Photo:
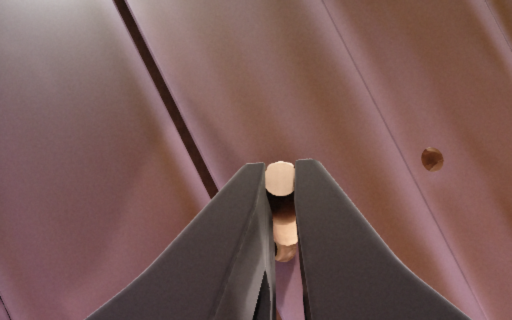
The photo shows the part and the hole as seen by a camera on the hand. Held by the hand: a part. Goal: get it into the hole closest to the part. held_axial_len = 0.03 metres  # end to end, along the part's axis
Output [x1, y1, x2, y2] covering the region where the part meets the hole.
[230, 130, 410, 310]
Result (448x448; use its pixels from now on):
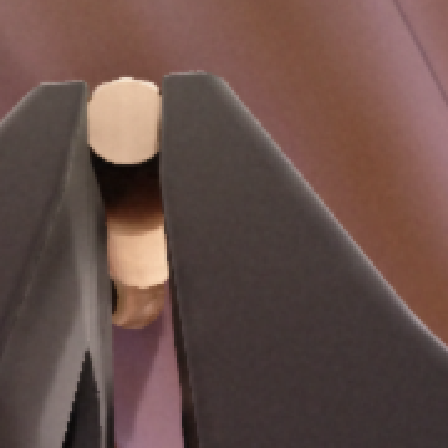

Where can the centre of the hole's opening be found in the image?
[132, 293]

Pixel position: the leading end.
[142, 252]

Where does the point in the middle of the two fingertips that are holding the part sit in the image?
[135, 165]

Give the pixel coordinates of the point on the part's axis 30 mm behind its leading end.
[126, 122]

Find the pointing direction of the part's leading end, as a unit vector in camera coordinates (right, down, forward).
[0.08, 0.35, 0.93]

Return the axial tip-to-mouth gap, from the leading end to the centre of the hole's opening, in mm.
5.2 mm

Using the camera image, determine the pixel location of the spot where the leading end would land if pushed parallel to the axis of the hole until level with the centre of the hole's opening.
[121, 256]

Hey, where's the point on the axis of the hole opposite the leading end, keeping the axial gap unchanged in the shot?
[153, 290]

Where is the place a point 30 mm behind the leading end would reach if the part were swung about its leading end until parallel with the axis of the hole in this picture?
[319, 219]

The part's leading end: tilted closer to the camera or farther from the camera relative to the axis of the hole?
Farther

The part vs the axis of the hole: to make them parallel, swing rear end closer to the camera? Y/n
No
